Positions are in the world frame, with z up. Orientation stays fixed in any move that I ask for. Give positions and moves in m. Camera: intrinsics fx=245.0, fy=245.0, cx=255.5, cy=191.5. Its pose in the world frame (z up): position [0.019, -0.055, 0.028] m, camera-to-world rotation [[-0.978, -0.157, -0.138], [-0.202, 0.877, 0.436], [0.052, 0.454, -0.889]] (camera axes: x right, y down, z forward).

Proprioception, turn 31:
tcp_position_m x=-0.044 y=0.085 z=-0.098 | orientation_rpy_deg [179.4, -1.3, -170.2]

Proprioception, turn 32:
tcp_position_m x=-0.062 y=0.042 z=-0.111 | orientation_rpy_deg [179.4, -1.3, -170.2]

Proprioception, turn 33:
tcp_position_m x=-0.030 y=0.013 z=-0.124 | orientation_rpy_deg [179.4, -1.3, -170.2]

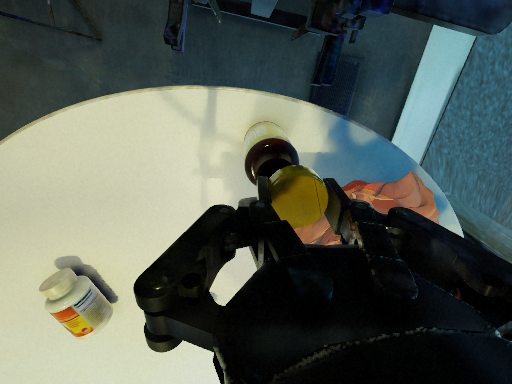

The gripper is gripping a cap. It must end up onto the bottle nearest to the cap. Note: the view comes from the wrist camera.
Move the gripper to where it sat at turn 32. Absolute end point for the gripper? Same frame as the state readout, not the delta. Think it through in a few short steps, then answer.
Now at x=-0.030 y=0.013 z=-0.124
Move by x=-0.032 y=0.029 z=0.013
x: -0.030 - 0.032 = -0.062
y: 0.013 + 0.029 = 0.042
z: -0.124 + 0.013 = -0.111
Final answer: x=-0.062 y=0.042 z=-0.111
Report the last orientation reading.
[179.4, -1.3, -170.2]
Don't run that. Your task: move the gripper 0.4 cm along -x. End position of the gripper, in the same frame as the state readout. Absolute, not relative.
x=-0.034 y=0.013 z=-0.124
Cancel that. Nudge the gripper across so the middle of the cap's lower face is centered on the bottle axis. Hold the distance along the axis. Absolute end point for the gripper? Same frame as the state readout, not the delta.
x=-0.022 y=0.016 z=-0.124
